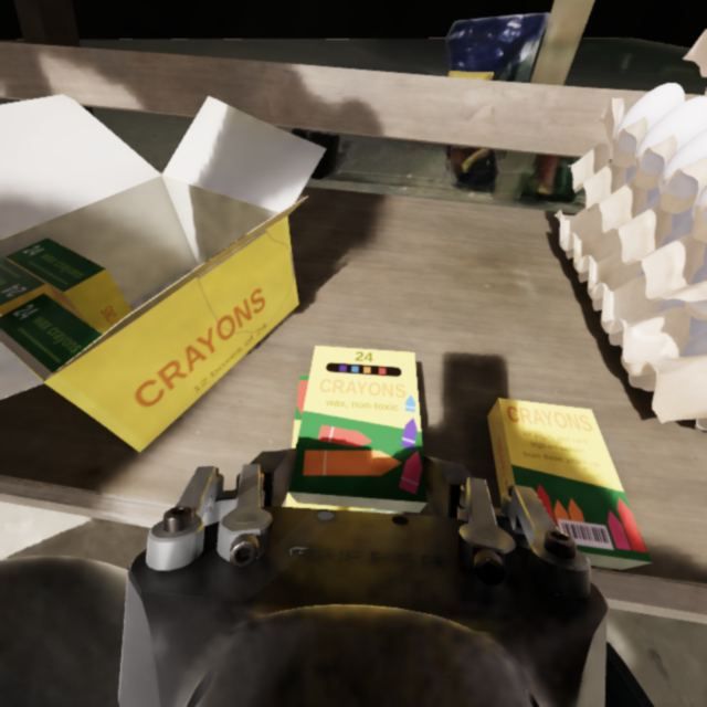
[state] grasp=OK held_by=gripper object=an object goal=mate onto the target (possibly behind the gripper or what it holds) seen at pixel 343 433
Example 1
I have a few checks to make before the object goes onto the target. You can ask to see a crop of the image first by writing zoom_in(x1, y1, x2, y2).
zoom_in(200, 270, 520, 590)
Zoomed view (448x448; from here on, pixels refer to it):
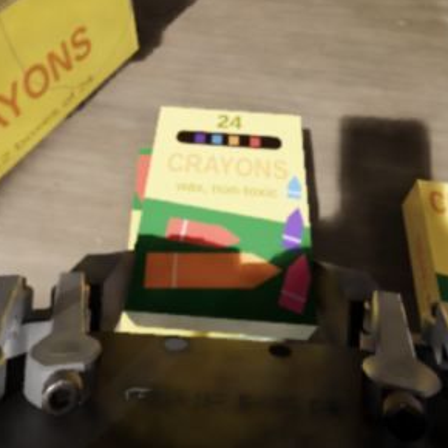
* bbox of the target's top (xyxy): [117, 147, 282, 338]
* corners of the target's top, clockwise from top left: (138, 147), (262, 148), (282, 336), (117, 338)
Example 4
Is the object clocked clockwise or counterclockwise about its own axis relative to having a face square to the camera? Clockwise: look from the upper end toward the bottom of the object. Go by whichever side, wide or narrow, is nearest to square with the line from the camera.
counterclockwise
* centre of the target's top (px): (200, 229)
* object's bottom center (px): (226, 222)
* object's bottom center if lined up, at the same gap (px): (201, 220)
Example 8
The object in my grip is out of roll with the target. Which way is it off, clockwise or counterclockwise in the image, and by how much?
Clockwise, by 5°.
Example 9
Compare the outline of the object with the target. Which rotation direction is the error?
Clockwise
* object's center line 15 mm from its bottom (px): (227, 207)
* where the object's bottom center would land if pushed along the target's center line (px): (224, 231)
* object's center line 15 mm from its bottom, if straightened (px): (228, 208)
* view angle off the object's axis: 26°
